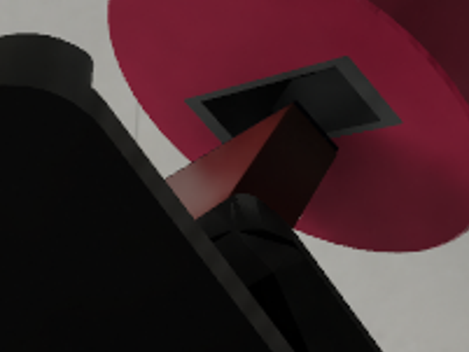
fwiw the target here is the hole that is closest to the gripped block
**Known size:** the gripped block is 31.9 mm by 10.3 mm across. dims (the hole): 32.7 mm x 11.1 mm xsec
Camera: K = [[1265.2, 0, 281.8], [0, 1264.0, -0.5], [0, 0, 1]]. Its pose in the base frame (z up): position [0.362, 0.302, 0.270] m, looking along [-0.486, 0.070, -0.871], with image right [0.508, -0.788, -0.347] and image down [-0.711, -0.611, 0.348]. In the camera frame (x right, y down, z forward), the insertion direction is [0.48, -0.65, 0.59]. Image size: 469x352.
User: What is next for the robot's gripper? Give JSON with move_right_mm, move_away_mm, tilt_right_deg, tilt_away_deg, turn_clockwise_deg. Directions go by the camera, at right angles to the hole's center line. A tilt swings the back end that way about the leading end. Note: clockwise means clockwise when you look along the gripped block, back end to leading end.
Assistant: {"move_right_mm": 0.2, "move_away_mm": -7.5, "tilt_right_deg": 0, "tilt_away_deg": 16, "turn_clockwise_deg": 7}
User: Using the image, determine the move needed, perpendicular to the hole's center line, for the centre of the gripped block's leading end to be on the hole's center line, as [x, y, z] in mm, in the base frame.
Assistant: [6.8, 0.0, 3.1]
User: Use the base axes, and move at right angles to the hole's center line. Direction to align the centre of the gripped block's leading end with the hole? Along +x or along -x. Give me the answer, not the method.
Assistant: +x
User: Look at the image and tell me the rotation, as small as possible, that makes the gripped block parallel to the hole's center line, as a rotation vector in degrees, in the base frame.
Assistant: [1, -15, -1]
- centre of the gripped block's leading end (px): [248, 163]
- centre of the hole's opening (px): [286, 110]
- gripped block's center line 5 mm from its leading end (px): [235, 183]
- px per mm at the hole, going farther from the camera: 3.5
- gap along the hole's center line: 6.9 mm
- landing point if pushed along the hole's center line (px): [270, 131]
